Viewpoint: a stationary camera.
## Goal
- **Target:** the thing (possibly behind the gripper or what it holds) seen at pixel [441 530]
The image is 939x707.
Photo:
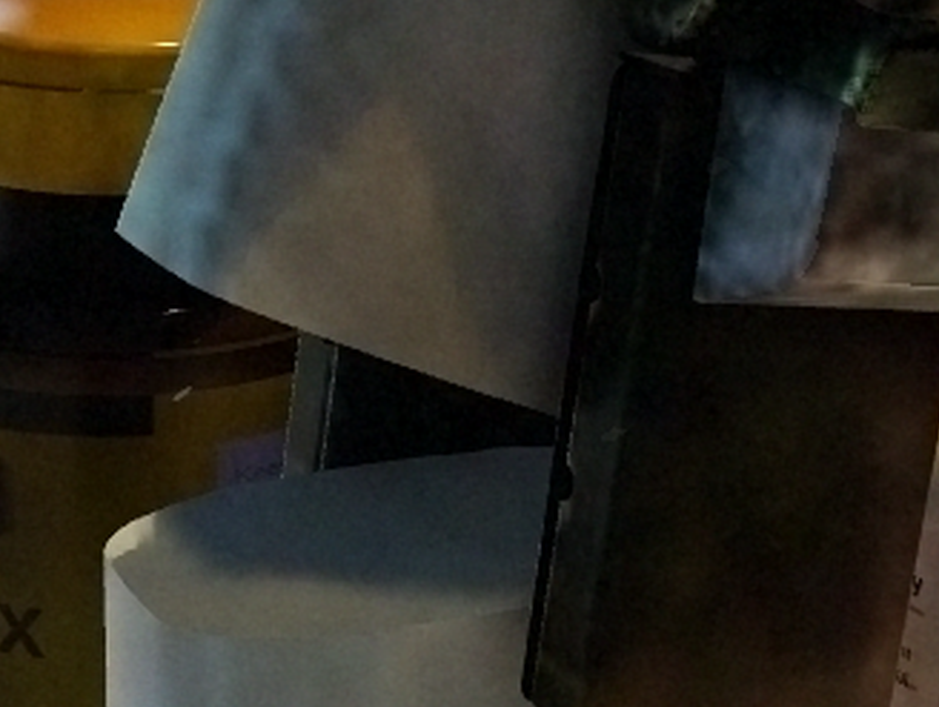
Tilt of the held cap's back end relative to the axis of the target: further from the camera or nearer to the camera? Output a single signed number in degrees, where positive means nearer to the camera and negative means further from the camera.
-12
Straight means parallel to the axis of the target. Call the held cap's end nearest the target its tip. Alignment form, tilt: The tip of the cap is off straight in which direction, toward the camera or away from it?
The tip is off straight by 12° toward the camera.
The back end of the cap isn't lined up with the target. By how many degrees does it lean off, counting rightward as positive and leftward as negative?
+19°
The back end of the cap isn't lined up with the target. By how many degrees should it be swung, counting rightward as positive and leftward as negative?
-19°
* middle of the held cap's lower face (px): (486, 360)
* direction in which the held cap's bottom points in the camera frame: [-0.36, 0.93, 0.05]
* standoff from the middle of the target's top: 11.5 mm
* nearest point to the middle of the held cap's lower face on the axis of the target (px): (445, 356)
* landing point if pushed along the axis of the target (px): (481, 535)
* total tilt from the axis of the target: 23 degrees
